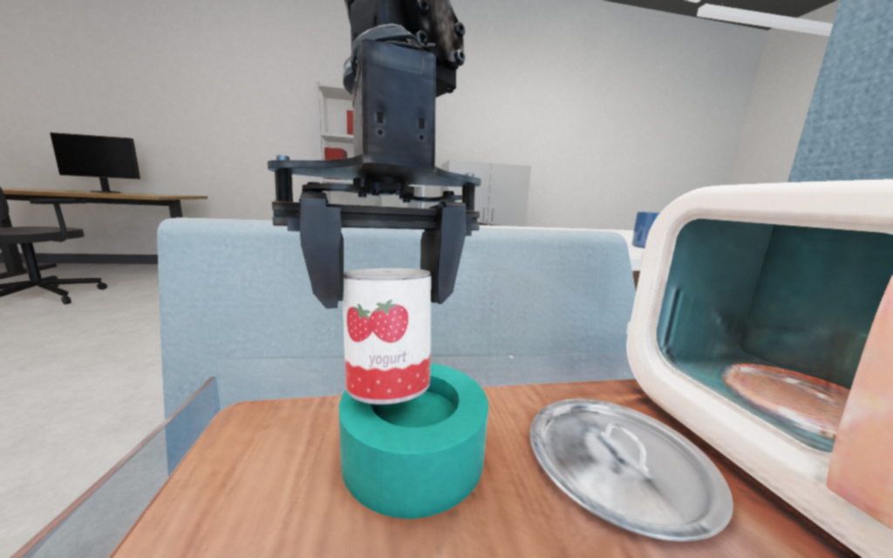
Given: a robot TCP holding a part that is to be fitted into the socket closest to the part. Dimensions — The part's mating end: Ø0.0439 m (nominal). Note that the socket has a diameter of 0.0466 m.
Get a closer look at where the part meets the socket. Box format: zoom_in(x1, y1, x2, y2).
zoom_in(290, 270, 540, 520)
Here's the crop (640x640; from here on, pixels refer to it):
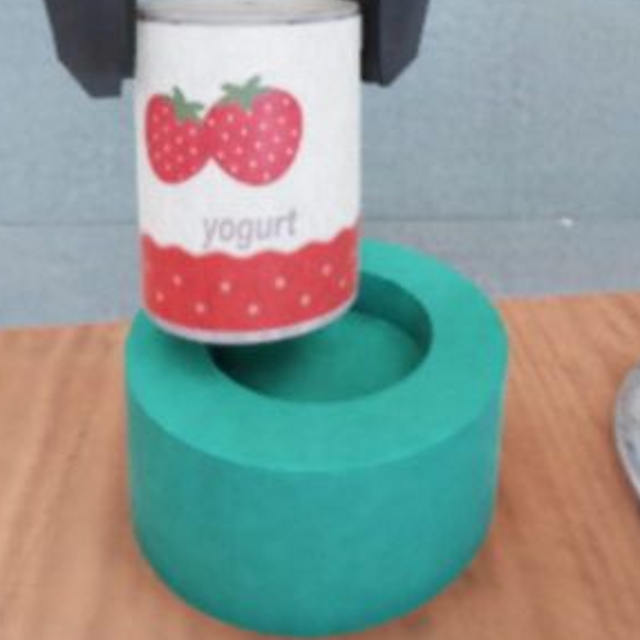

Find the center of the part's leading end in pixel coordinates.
x=253, y=293

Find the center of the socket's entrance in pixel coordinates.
x=320, y=326

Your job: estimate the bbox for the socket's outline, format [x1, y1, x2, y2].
[205, 267, 433, 402]

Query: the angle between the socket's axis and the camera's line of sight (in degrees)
56

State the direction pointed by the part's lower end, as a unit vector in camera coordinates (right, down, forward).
[-0.01, 0.99, 0.12]

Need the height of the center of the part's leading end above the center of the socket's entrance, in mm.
6

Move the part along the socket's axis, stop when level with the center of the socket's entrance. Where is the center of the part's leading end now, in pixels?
x=252, y=317

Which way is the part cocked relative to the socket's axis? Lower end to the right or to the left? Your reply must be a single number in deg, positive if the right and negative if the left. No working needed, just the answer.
1

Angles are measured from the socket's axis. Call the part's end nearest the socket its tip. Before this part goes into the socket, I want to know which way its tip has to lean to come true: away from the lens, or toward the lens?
Away from the lens

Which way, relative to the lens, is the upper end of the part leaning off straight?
Away from the lens

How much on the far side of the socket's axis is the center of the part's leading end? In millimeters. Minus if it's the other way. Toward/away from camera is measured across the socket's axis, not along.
4
